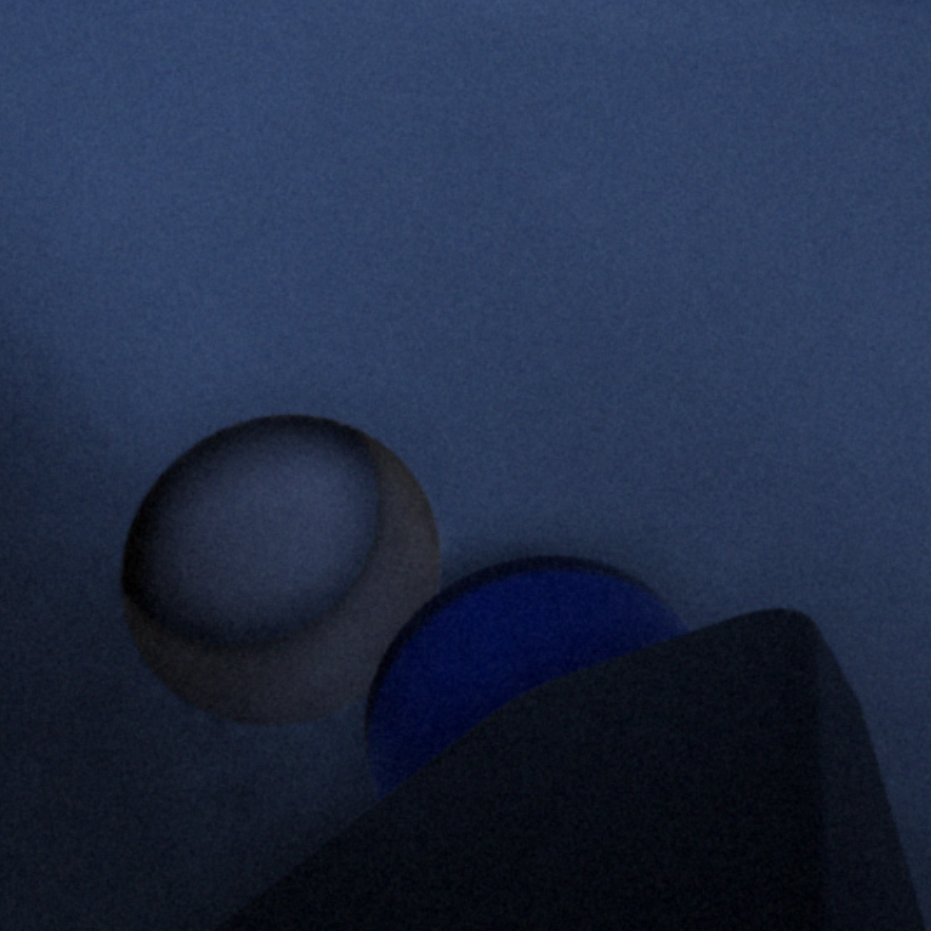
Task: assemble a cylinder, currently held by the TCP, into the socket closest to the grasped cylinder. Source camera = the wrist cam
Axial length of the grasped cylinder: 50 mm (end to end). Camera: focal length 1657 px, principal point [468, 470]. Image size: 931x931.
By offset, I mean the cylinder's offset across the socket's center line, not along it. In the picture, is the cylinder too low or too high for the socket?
It's too low in the picture.
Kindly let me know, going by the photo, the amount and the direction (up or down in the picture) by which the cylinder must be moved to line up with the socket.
Up, 3.5 mm
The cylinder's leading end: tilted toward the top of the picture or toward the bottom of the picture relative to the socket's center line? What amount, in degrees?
up, 4°
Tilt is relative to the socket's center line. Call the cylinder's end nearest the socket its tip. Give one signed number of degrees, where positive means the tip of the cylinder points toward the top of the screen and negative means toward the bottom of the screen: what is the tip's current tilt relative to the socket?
4
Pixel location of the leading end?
[536, 715]
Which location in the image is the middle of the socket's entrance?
[286, 574]
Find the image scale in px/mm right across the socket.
18.9
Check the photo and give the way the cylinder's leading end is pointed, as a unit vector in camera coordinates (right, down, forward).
[-0.17, -0.30, 0.94]
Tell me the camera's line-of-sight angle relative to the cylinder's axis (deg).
29°
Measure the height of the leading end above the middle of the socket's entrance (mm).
14.2 mm
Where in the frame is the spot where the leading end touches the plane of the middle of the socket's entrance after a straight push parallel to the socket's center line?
[449, 622]
